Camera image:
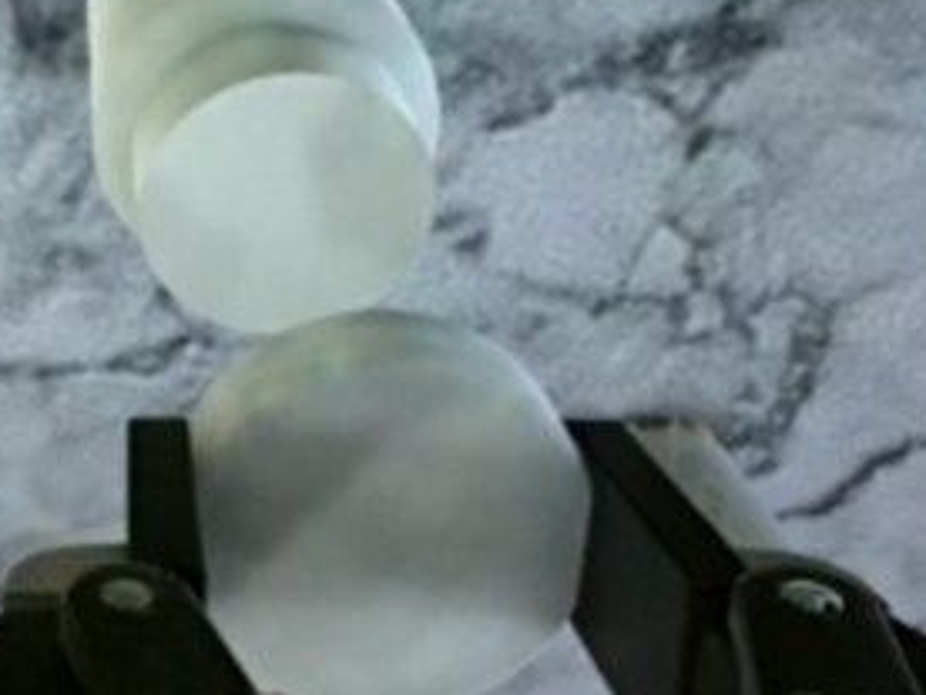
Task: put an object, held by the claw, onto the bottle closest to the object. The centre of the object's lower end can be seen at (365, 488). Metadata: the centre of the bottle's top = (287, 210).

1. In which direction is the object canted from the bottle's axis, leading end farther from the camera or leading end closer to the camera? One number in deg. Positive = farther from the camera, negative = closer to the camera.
9
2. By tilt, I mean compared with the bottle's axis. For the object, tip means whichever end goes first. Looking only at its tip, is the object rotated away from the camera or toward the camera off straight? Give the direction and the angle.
Away from the camera, 9°
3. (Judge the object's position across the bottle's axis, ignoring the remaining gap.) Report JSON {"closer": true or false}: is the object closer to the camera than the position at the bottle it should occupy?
{"closer": false}
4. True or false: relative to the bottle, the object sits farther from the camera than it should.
True
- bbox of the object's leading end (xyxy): [168, 307, 563, 653]
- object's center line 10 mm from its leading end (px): (382, 536)
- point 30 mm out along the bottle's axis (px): (323, 337)
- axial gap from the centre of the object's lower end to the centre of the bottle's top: 36.3 mm
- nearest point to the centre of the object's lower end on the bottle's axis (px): (332, 368)
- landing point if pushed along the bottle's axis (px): (316, 316)
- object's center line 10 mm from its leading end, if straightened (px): (382, 547)
